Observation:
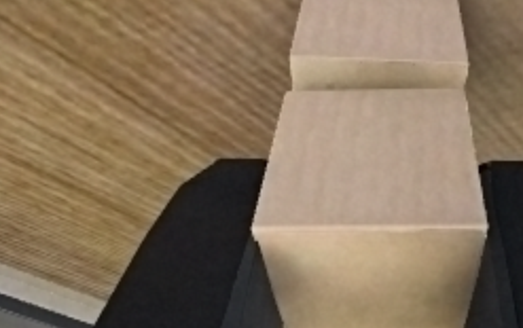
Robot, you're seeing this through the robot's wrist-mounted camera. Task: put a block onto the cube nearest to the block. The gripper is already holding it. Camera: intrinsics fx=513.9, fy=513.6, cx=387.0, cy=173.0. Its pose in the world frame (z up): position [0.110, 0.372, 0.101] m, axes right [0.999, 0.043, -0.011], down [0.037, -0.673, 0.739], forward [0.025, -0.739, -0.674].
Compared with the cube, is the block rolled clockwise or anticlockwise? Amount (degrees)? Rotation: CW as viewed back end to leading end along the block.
anticlockwise, 4 degrees
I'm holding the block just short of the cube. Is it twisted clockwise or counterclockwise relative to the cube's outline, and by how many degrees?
Counterclockwise, 4 degrees.
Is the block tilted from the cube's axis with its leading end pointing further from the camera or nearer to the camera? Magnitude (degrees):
further, 1 degree
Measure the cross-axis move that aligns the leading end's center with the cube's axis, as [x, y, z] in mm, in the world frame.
[-0.2, 1.8, 0.0]
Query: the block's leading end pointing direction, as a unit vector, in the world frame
[-0.01, -0.02, -1.00]
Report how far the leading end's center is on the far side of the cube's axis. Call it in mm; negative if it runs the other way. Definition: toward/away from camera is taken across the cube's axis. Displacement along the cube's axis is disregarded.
2
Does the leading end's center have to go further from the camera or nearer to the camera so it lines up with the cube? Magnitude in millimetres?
nearer, 2 mm
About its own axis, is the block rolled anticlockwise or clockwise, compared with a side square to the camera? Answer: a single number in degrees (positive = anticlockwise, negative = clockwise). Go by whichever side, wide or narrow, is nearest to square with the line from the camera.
3
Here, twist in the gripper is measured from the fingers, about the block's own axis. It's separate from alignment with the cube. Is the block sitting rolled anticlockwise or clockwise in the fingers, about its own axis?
anticlockwise
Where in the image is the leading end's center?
[377, 151]
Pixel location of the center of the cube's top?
[377, 127]
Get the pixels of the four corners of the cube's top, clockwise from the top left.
[287, 55], [471, 63], [447, 183], [302, 178]
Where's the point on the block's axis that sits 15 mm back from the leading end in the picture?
[376, 215]
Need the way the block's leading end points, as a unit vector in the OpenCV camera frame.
[0.00, -0.73, 0.69]
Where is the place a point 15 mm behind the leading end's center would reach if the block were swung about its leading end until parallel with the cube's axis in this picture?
[375, 216]
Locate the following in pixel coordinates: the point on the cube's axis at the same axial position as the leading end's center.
[376, 143]
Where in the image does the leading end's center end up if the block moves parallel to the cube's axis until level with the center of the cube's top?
[378, 134]
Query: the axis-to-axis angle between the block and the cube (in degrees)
1 degree
